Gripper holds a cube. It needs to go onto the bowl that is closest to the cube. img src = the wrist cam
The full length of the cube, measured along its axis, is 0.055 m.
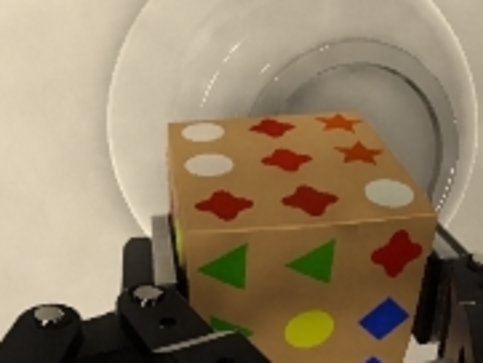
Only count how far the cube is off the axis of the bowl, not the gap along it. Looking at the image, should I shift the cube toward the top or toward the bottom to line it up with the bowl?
Shift it toward the top of the image.
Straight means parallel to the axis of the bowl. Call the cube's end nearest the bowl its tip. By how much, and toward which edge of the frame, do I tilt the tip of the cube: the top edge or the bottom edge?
15° toward the bottom edge
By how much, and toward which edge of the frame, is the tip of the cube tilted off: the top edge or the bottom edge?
15° toward the top edge
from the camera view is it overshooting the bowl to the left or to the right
to the left
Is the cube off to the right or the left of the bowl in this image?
The left
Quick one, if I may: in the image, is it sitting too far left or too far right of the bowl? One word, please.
left
